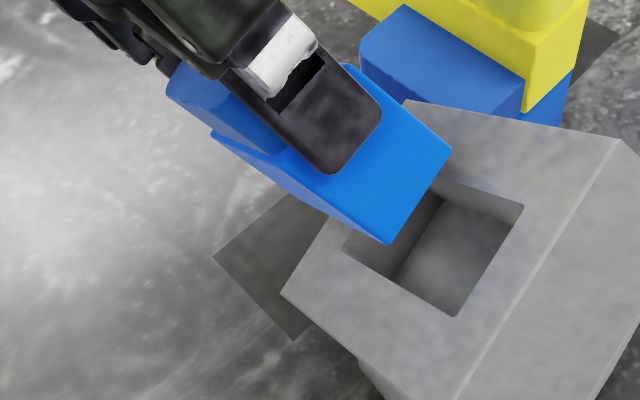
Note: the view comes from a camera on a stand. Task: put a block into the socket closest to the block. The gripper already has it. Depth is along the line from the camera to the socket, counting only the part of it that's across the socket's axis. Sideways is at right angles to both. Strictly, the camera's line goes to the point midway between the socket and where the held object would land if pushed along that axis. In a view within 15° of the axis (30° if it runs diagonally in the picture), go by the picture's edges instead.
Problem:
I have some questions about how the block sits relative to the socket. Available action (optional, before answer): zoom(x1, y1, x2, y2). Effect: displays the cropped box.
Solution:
zoom(270, 30, 640, 400)
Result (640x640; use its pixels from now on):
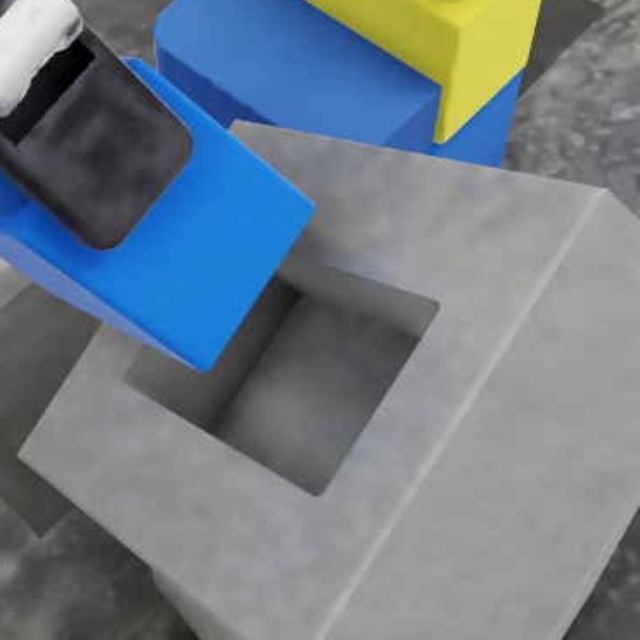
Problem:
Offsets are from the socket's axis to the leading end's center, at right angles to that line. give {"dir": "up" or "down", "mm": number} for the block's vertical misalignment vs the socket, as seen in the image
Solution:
{"dir": "up", "mm": 3}
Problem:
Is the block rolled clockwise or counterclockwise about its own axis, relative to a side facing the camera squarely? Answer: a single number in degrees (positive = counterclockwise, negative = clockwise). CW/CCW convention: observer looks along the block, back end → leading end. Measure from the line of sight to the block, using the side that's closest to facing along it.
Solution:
8
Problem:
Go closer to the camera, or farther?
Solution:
Closer.
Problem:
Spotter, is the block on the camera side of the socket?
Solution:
No
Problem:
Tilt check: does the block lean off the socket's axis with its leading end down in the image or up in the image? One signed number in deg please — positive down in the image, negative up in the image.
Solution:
1
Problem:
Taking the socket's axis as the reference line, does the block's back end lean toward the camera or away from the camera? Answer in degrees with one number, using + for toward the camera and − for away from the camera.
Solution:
-1
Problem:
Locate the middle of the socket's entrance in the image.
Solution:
(262, 346)
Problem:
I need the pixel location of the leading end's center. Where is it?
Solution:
(170, 254)
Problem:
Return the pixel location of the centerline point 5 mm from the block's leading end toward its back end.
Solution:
(149, 238)
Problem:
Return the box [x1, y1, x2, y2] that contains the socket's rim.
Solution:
[119, 228, 444, 499]
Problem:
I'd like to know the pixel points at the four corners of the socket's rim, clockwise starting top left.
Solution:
(218, 228), (444, 303), (319, 499), (119, 380)
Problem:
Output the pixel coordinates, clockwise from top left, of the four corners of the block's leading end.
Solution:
(141, 158), (319, 205), (206, 375), (50, 293)
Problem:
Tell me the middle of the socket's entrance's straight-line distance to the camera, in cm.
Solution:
23.1 cm
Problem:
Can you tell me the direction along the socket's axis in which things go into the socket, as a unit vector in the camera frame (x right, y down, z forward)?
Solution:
[0.73, 0.51, 0.45]
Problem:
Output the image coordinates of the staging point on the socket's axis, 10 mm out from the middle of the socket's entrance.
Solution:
(218, 314)
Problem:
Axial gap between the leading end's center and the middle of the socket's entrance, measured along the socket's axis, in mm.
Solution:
9 mm
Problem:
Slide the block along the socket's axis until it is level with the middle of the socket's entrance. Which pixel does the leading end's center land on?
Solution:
(205, 280)
